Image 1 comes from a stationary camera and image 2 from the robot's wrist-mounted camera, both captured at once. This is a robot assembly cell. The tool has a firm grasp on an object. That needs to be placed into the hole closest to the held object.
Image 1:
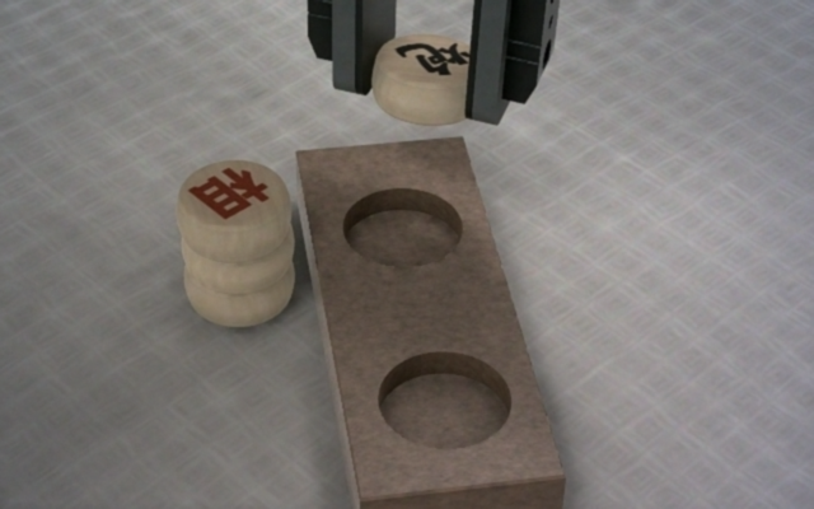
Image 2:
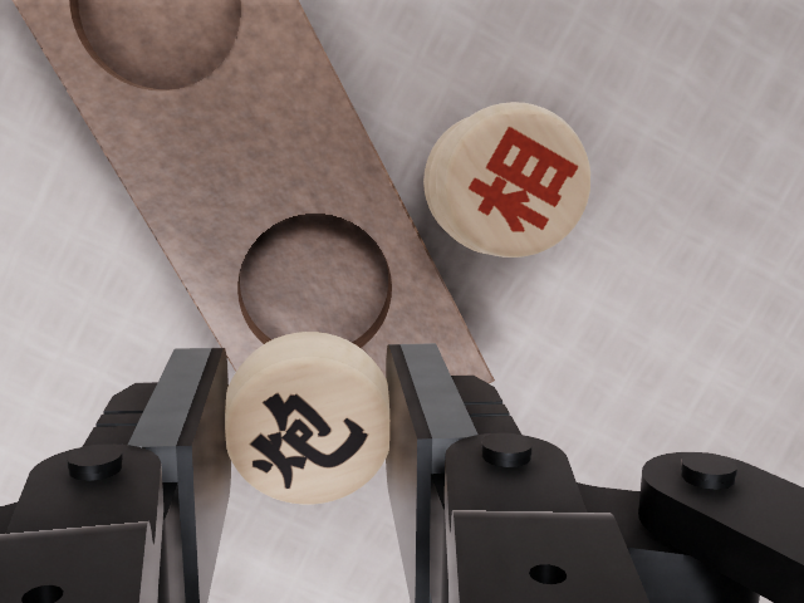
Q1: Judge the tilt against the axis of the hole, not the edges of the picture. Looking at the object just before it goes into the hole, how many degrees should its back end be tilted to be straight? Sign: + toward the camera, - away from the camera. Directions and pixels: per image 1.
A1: +7°

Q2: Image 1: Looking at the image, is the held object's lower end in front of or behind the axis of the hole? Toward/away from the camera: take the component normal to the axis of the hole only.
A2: behind

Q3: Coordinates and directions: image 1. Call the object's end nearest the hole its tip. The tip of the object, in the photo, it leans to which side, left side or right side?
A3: left

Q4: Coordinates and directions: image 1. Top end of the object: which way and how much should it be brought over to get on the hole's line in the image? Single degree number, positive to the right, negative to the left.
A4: -3°

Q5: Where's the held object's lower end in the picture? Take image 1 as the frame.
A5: [426, 101]

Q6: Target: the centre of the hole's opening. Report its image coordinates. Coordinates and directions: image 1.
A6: [402, 226]

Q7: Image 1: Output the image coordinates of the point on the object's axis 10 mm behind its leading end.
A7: [430, 60]

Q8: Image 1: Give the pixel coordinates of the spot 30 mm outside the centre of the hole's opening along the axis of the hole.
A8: [404, 119]

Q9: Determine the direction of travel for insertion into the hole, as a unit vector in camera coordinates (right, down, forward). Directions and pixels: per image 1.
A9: [-0.02, 0.74, 0.67]

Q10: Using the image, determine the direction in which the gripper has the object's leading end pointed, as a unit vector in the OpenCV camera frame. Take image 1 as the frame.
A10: [-0.07, 0.82, 0.56]

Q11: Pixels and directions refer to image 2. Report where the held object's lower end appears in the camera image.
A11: [309, 400]

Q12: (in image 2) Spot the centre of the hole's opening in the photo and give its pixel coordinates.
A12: [315, 289]

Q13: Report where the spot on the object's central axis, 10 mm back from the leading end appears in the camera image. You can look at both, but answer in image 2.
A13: [309, 434]

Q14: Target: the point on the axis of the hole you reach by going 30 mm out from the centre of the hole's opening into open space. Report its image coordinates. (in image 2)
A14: [319, 337]

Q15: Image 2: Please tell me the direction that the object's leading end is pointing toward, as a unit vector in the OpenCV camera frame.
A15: [-0.09, -0.38, 0.92]

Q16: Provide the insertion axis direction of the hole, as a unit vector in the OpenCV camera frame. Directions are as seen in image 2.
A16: [-0.11, -0.24, 0.96]

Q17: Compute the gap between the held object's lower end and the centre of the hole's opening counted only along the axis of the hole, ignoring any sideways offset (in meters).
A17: 0.0281 m

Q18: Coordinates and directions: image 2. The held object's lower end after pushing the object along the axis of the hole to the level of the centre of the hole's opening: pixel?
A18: [306, 345]

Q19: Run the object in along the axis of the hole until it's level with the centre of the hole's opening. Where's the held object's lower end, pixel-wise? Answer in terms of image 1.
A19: [423, 200]

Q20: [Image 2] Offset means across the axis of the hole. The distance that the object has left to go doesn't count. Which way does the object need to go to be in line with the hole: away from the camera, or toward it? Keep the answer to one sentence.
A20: It needs to go toward the camera.
